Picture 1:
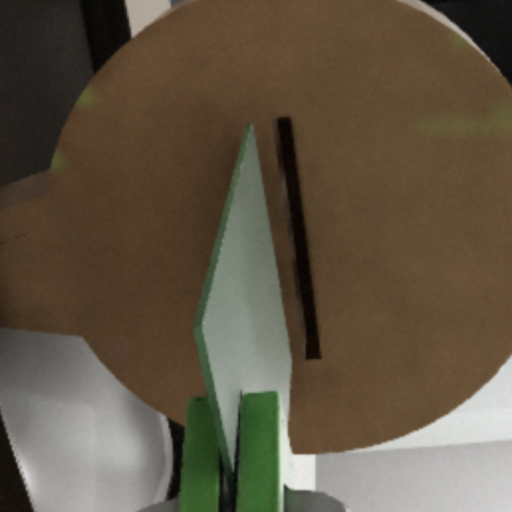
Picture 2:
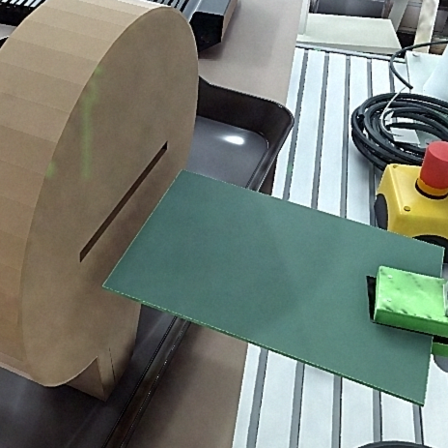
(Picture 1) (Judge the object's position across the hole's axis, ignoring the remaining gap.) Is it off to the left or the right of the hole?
left

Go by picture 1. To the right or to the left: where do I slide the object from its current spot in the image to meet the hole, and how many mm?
To the right, 8.3 mm

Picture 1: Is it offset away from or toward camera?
Toward

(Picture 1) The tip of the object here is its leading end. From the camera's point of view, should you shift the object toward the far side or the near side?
The far side
